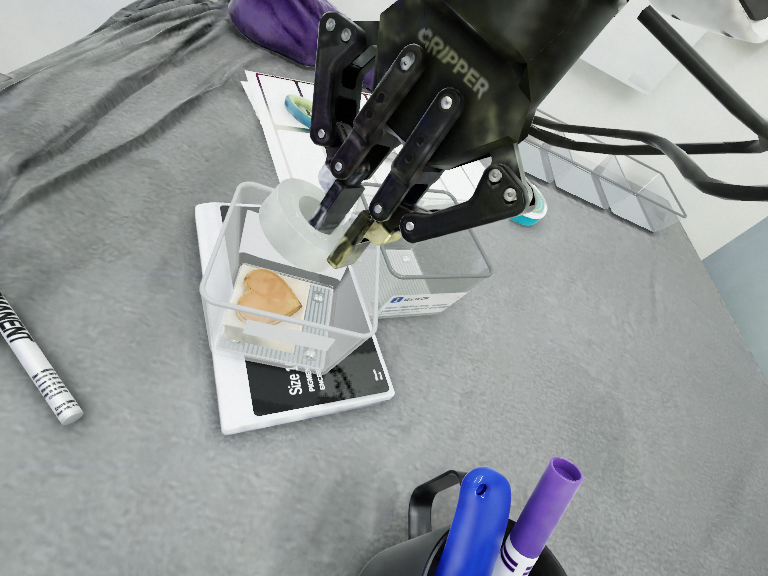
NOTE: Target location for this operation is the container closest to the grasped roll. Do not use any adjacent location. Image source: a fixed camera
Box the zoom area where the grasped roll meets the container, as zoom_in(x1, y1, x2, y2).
zoom_in(60, 90, 440, 470)
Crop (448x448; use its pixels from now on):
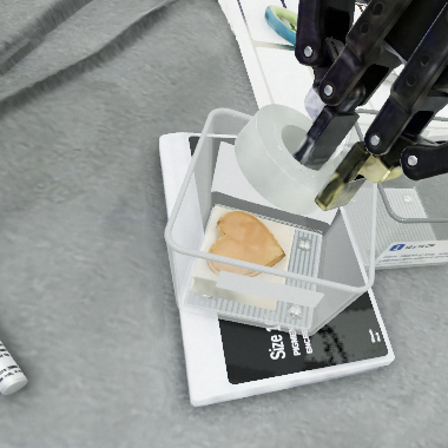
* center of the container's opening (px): (288, 192)
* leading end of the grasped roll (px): (281, 170)
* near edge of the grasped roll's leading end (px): (271, 204)
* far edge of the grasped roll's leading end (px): (290, 141)
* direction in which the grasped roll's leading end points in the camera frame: [-0.69, 0.52, 0.50]
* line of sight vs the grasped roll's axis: 56°
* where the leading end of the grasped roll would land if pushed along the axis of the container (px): (276, 185)
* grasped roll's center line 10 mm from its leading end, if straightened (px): (286, 156)

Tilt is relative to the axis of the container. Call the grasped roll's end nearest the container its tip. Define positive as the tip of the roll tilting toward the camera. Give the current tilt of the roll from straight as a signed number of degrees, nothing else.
9

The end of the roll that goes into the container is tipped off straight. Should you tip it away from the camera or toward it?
away

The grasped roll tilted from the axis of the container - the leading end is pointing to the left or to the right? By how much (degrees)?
20° left

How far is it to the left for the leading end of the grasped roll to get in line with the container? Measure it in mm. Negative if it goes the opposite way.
-6.8

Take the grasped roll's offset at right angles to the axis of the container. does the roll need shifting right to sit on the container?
yes

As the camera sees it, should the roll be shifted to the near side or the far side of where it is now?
the near side

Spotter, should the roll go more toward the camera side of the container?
Yes
